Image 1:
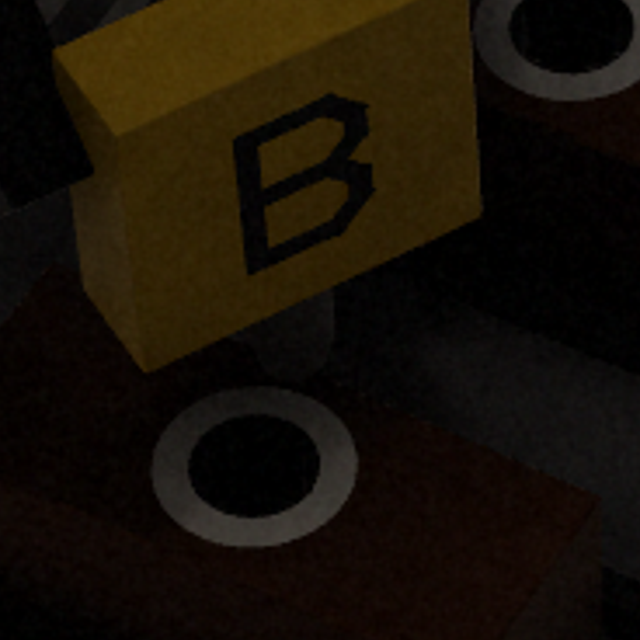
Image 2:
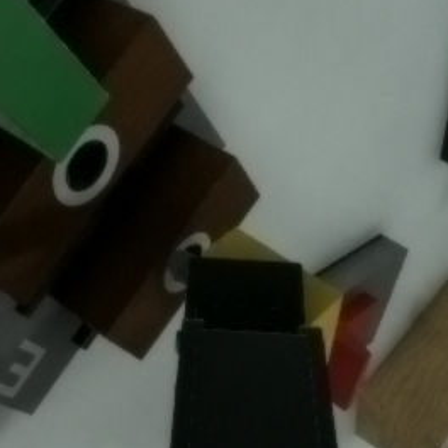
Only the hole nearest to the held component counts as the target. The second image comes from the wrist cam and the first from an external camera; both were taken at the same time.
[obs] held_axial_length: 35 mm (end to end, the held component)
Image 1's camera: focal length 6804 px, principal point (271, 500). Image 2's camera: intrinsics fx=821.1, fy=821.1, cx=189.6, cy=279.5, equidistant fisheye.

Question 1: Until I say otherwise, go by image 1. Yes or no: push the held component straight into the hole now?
No. Shift the held component 3 mm to the left and 8 mm nearer to the camera. Then push it straight in.
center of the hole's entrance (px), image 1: (253, 466)
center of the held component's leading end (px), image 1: (293, 358)
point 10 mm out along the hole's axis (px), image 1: (246, 372)
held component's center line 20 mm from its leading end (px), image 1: (274, 165)
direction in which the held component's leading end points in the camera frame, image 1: [0.07, 0.62, 0.78]
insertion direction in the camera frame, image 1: [0.05, 0.62, 0.78]
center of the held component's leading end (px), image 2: (174, 259)
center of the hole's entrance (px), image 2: (187, 262)
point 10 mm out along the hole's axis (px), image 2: (224, 287)
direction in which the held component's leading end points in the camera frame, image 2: [-0.73, -0.50, 0.46]
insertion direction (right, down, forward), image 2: [-0.74, -0.49, 0.46]
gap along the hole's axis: 2 mm
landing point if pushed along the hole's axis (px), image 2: (168, 255)
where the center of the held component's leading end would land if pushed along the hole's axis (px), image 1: (294, 373)
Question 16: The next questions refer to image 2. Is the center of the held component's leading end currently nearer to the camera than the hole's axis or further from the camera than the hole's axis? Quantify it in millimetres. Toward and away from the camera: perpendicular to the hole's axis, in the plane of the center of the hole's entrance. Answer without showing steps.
8 mm nearer
